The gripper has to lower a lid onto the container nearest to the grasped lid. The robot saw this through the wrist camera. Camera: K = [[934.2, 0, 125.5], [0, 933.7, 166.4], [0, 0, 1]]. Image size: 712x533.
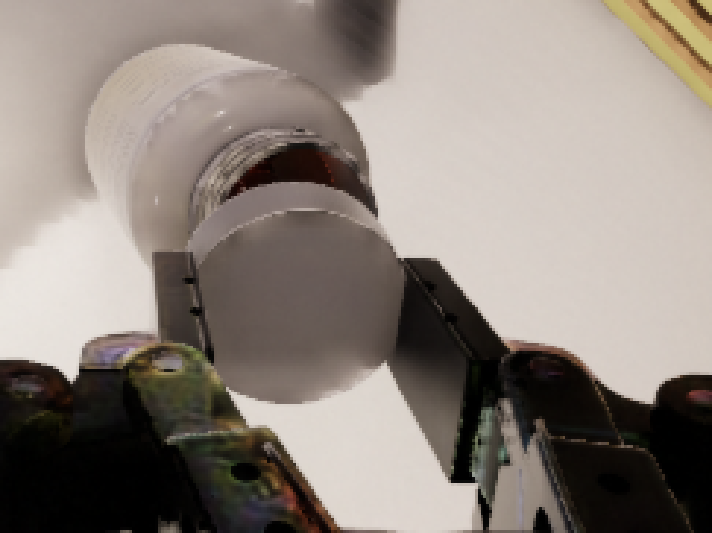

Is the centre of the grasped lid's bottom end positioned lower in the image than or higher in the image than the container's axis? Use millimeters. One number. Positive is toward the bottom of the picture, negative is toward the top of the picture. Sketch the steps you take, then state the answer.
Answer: Leading end at (286, 280), container at (295, 230)
Gap along the axis ≈ 10.3 mm
Pushed straight on, it lands at (267, 262)
Its miss has a component of 30.3 px toward the bottom of the picture
Scale that way ≈ 4.9 px/mm
Offset = 30.3 / 4.9 = 6.2 mm
Answer: 6.2

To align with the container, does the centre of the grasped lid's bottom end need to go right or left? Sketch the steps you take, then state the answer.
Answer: Leading end at (286, 280), container at (295, 230)
Gap along the axis ≈ 10.3 mm
Pushed straight on, it lands at (267, 262)
Its miss has a component of 27.0 px left
Scale that way ≈ 4.88 px/mm
Offset = 27.0 / 4.88 = 5.5 mm
Answer: Right

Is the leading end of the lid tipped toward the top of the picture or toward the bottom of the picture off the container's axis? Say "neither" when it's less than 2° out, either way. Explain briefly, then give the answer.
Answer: Leading end at (286, 280)
10 mm back along its center line: (295, 308)
If it were straight, that would be at (306, 299)
The difference has a component of 9.2 px toward the bottom of the picture
At about 5.4 px/mm, that's 9.2 / 5.4 = 1.7 mm
Its rear end leans asin(1.7 / 10) = 10° that way, so its leading end points toward the top of the picture
Answer: Up

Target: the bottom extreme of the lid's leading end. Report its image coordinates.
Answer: (279, 370)

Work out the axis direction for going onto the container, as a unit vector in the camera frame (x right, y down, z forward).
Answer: [-0.19, -0.22, 0.96]

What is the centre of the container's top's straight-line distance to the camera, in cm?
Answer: 18.5 cm
